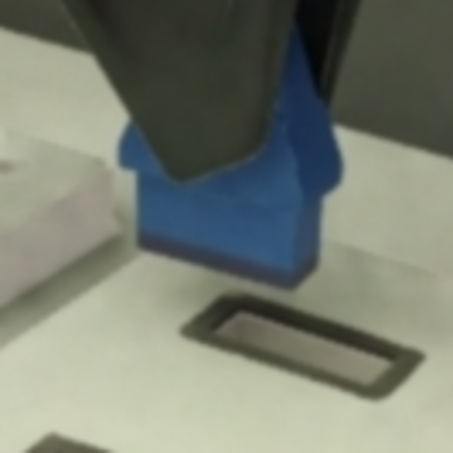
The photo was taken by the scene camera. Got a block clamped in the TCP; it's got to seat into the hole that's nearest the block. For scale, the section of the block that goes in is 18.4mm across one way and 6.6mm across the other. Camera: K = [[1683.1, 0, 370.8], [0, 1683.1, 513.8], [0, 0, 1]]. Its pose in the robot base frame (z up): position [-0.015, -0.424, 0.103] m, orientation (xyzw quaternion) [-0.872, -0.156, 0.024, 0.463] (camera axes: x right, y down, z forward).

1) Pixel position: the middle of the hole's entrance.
(303, 343)

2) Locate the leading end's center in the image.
(227, 258)

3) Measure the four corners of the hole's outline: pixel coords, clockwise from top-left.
(206, 330), (241, 303), (400, 356), (369, 386)

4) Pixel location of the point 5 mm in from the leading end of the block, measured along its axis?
(228, 215)

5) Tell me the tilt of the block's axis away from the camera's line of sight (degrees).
64

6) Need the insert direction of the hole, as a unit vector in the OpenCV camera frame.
[-0.10, 0.82, 0.57]

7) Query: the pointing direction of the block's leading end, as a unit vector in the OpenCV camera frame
[-0.08, 0.82, 0.57]

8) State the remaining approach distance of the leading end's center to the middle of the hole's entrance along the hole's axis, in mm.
6.5 mm

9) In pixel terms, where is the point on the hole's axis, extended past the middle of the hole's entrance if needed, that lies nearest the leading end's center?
(308, 289)

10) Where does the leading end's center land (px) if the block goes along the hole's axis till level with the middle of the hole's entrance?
(224, 312)

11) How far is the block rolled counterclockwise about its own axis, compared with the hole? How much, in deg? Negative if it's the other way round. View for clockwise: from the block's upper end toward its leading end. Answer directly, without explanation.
+3

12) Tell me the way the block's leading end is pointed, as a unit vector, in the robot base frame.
[0.02, 0.00, -1.00]

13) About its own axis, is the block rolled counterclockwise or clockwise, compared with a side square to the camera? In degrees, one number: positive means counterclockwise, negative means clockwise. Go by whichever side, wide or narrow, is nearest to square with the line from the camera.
-27

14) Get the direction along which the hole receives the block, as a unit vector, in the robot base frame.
[0.00, 0.00, -1.00]

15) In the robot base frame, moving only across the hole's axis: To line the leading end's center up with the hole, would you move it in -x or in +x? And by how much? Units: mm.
9.9 mm +x

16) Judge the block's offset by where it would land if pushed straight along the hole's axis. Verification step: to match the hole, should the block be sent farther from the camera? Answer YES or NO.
NO

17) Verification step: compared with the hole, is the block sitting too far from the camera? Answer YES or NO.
YES

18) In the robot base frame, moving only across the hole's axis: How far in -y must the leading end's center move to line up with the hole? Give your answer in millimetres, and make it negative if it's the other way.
+2.5

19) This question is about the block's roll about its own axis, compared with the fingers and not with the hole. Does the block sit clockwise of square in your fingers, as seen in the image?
No

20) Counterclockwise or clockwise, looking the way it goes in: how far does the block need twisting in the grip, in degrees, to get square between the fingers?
clockwise, 7 degrees

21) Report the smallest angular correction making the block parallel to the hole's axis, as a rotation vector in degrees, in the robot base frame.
[0, 1, 0]
